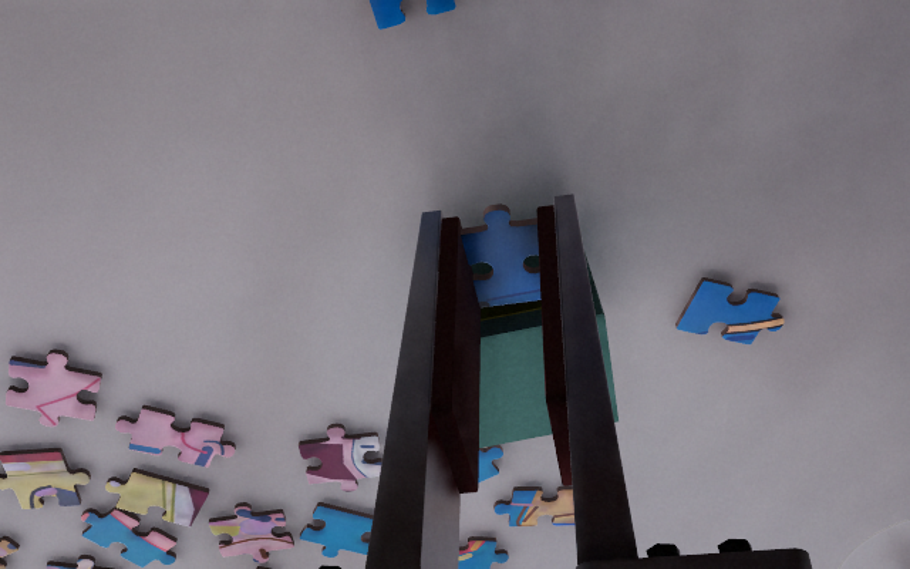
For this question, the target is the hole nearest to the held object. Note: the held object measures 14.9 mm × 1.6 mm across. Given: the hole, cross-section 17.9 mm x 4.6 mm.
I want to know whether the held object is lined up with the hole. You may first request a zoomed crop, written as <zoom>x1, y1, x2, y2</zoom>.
<zoom>360, 140, 630, 410</zoom>
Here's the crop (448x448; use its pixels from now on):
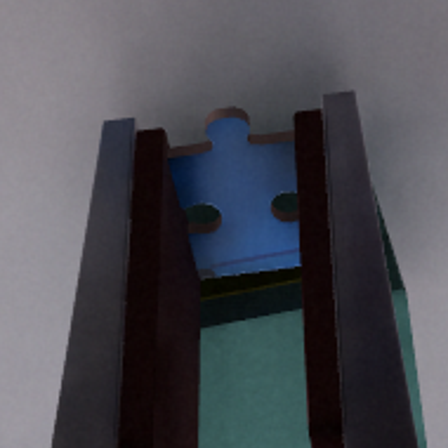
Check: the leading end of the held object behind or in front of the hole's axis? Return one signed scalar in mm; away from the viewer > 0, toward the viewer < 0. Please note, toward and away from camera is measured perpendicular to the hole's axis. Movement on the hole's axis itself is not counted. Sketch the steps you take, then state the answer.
Leading end at [259, 266], hole at [254, 274]
Gap along the axis ≈ 4.8 mm
Pushed straight in, it lands at [265, 298]
Its miss has a component of 25.4 px toward the viewer
Scale that way ≈ 5.47 px/mm
Offset = 25.4 / 5.47 = 4.6 mm
Answer: -4.6
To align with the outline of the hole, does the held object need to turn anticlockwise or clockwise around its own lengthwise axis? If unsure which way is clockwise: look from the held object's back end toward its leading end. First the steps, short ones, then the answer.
Across its leading end, its midline runs from [194, 275] to [324, 258]
Matched to the hole, that would run from [194, 280] to [323, 253]
So it's rolled about 6° clockwise
Answer: anticlockwise
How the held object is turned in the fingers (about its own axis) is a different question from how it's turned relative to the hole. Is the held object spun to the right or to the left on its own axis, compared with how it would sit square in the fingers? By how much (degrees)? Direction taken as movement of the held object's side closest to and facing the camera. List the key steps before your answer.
Across its leading end, its midline runs from [194, 275] to [324, 258]
Square in the fingers, that would run from [194, 273] to [324, 259]
So it's rolled about 2° to the right
Answer: 2° right
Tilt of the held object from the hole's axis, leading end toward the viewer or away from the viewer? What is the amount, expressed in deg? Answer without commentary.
11° away
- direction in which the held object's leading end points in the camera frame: [0.19, 0.64, 0.75]
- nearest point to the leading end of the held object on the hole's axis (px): [248, 243]
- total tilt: 11°
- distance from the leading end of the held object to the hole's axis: 4.7 mm
